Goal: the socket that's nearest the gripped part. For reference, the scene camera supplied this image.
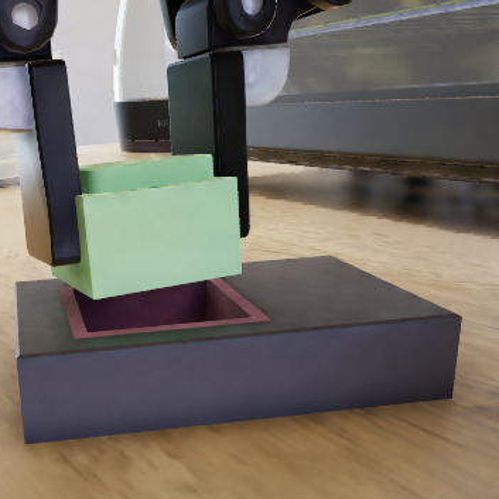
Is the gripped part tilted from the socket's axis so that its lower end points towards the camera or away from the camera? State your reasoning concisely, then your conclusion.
If it were straight, the gripped part would be seen about 76° from end-on
It's seen about 79° from end-on
Its tail end leans 79 - 76 = 3° away from the camera, so its lower end points towards the camera
Final answer: Towards

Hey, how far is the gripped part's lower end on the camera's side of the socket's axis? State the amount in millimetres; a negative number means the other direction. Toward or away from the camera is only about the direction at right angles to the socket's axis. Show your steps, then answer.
Lower end at [140, 274], socket at [153, 301]
Gap along the axis ≈ 5.6 mm
Pushed straight in, it lands at [141, 299]
Its miss has a component of 2.5 px away from the camera
Scale that way ≈ 1.32 px/mm
Offset = 2.5 / 1.32 = 1.9 mm
Final answer: -1.9

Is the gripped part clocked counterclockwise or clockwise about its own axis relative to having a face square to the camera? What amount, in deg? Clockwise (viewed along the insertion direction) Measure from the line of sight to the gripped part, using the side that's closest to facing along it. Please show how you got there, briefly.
Across its lower end, its midline runs from [70, 286] to [206, 263]
Square to the camera, that would run from [67, 281] to [214, 268]
So it's rolled about 21° counterclockwise
Final answer: 21° counterclockwise

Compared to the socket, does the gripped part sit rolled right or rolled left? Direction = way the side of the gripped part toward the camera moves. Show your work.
Across its lower end, its midline runs from [70, 286] to [206, 263]
Matched to the socket, that would run from [67, 284] to [211, 265]
So it's rolled about 11° right
Final answer: Right

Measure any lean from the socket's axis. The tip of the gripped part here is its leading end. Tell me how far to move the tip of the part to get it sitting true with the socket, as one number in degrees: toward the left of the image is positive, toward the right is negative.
3°

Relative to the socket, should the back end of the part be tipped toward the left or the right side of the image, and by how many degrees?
Toward the right side, 3 degrees

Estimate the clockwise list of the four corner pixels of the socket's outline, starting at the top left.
[72, 288], [206, 277], [252, 317], [87, 332]

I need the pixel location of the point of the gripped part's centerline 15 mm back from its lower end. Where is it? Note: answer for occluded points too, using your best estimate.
[134, 204]

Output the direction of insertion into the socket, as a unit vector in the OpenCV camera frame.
[0.06, 0.95, 0.32]

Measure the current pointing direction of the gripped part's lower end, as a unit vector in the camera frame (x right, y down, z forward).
[0.10, 0.96, 0.26]

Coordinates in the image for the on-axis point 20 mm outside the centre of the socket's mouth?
[150, 208]

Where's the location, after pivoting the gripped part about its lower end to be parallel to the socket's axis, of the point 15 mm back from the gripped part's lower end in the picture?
[137, 205]
